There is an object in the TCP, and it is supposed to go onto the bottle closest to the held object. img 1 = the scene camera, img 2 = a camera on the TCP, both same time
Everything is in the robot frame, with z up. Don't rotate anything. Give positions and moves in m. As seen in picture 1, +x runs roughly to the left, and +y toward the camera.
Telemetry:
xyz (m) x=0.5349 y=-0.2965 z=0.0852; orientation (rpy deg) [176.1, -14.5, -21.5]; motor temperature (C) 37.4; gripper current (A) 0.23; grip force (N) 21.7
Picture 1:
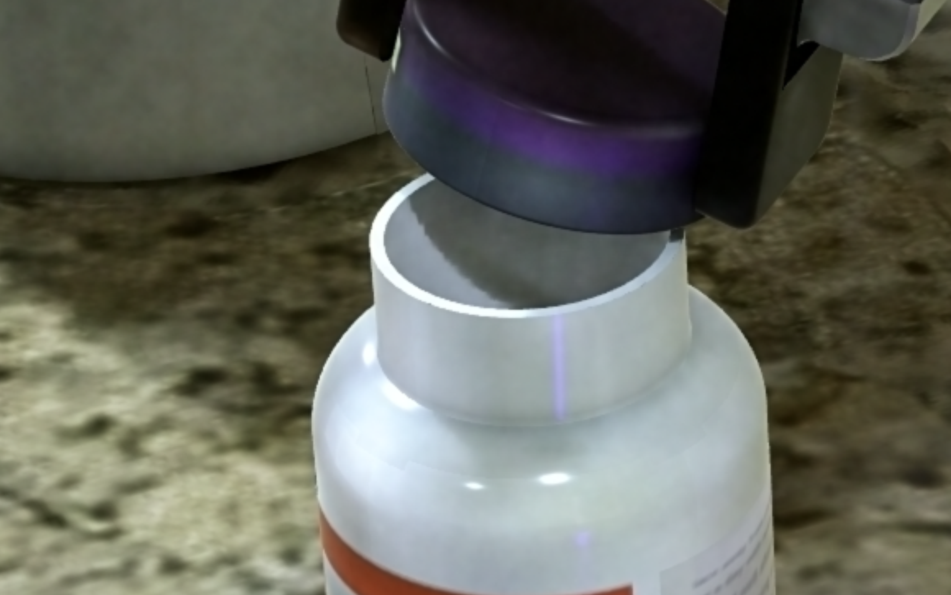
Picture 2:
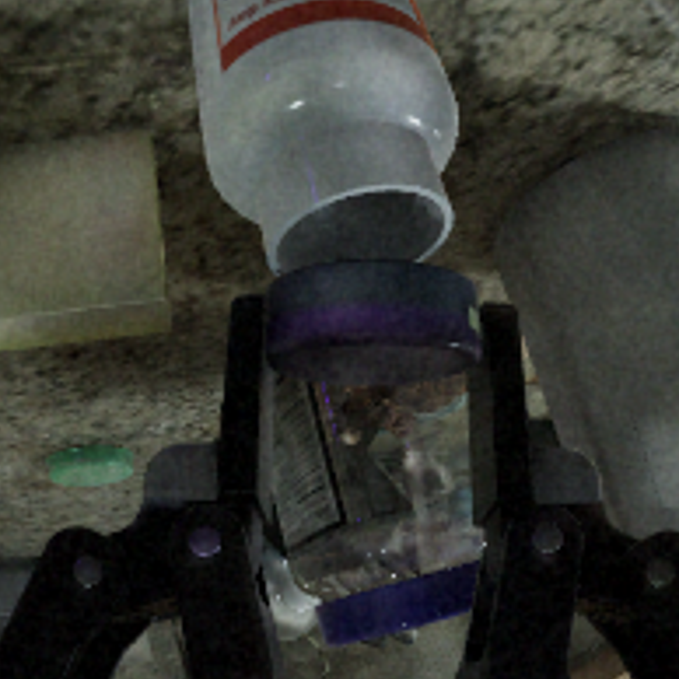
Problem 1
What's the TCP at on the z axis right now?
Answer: 0.0852

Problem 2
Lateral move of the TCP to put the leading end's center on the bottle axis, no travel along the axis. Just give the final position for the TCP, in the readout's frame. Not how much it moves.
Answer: x=0.5377 y=-0.2871 z=0.0852

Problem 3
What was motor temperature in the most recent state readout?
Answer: 37.4 C
